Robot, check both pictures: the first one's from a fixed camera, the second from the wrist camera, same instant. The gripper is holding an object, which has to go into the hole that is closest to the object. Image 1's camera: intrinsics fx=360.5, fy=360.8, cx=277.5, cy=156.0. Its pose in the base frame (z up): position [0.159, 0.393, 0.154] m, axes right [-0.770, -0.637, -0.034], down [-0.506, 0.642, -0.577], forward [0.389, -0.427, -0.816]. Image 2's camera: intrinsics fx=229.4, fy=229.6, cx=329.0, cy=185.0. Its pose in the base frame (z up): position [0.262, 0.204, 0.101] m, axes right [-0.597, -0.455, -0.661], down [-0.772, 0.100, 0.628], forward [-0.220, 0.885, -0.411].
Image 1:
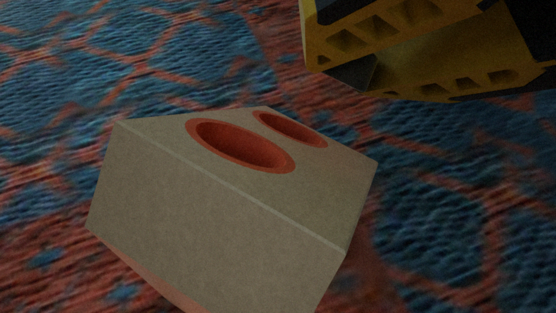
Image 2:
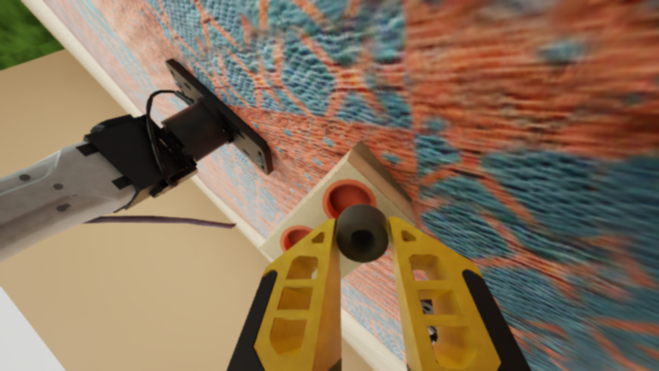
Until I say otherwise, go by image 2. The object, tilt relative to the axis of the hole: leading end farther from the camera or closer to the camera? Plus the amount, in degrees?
farther, 2°
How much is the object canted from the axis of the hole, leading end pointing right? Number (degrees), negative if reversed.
-3
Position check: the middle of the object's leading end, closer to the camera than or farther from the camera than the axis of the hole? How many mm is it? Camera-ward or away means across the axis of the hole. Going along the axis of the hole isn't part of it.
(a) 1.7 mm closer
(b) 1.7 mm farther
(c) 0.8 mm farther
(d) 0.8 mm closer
a
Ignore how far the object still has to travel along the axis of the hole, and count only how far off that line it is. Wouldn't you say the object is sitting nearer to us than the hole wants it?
Yes
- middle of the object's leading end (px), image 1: (334, 79)
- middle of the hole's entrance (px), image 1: (290, 128)
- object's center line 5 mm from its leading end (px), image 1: (340, 67)
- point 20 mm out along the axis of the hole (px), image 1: (311, 80)
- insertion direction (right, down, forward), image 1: [-0.39, 0.87, 0.29]
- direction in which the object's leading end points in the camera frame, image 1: [-0.42, 0.87, 0.24]
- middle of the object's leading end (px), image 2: (362, 226)
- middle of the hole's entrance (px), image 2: (348, 204)
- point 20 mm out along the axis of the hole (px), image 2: (344, 221)
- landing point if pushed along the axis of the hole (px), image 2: (364, 204)
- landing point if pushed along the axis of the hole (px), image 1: (309, 133)
